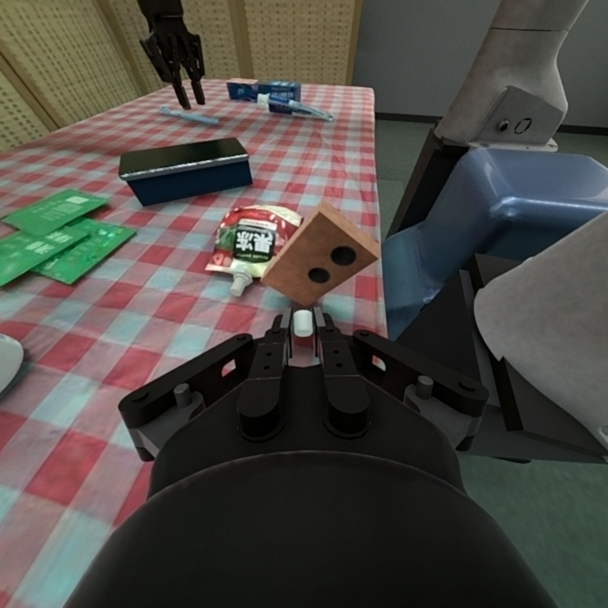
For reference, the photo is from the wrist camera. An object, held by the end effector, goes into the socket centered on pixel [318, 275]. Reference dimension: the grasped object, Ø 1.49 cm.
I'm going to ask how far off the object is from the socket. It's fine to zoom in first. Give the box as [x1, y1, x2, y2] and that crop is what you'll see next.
[260, 220, 380, 340]
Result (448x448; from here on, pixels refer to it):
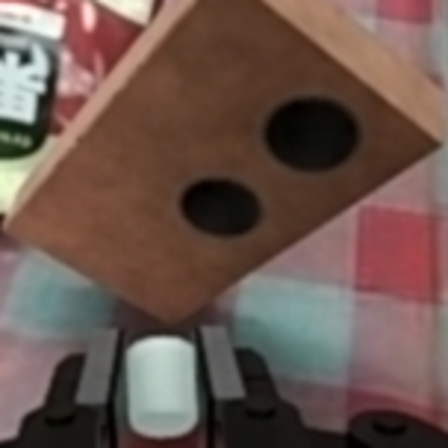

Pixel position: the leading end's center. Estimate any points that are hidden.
(161, 354)

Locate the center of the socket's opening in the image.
(220, 209)

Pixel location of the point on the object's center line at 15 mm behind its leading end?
(163, 420)

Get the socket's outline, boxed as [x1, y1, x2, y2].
[181, 180, 259, 235]

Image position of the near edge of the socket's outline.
(227, 181)

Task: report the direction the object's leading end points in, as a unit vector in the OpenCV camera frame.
[-0.02, -0.86, 0.52]

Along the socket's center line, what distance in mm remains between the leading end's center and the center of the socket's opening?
22.0 mm

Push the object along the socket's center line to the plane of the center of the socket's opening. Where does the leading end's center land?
(181, 273)

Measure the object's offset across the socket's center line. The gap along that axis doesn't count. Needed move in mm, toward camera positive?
23.6 mm

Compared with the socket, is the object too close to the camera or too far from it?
Too far

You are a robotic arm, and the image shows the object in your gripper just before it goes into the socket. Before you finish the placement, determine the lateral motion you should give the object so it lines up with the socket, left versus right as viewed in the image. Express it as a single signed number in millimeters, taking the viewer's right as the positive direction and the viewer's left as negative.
+5.0 mm

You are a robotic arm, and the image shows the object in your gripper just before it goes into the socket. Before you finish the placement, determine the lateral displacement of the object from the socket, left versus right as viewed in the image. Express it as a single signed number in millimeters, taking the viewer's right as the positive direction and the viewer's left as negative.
-5.0 mm

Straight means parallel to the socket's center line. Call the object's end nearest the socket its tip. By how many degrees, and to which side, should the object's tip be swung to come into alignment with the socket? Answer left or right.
13 degrees, right
